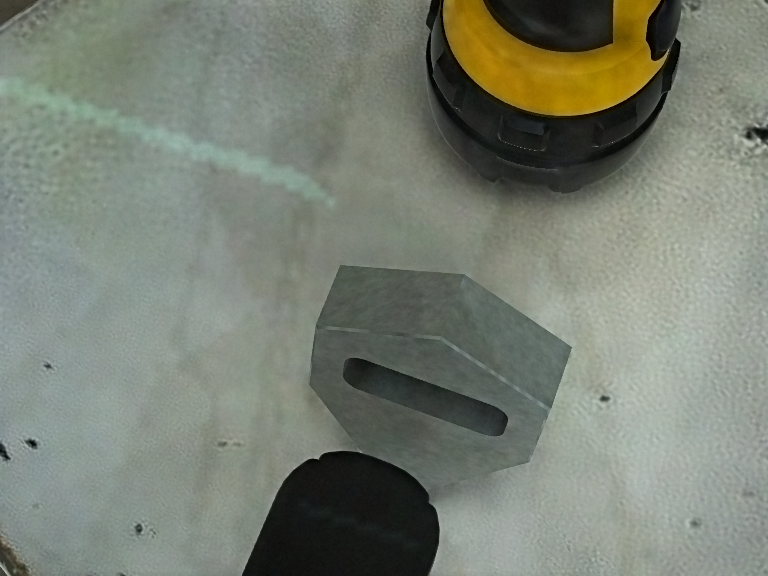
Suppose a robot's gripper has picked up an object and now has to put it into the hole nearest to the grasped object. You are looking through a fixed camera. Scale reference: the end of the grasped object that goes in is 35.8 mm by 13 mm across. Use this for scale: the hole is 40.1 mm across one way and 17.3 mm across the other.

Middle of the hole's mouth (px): (424, 397)
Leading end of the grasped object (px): (380, 464)
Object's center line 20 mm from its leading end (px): (349, 542)
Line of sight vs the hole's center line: 66 degrees
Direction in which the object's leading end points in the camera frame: [0.36, -0.84, 0.40]
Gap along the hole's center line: 18 mm
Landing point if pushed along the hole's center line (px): (406, 397)
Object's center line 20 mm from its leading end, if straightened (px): (351, 541)

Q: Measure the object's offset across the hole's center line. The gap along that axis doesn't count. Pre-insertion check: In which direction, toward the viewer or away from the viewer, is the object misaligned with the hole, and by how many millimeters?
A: Away from the viewer, 4 mm

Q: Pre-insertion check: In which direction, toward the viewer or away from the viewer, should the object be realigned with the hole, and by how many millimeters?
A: Toward the viewer, 4 mm

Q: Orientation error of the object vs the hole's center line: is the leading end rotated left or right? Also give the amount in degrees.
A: Right, 1 degree

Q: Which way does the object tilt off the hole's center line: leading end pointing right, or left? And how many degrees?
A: Right, 1 degree

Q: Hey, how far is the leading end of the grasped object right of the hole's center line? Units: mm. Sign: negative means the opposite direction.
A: -4

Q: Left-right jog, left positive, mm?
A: -4 mm

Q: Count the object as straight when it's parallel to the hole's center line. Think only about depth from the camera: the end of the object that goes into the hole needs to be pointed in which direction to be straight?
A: Away from the camera

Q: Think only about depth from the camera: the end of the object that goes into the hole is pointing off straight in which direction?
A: Toward the camera

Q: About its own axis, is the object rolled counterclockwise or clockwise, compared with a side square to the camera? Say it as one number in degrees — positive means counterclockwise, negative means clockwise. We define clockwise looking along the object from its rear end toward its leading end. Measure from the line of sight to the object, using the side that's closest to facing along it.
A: 4
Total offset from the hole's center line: 5 mm
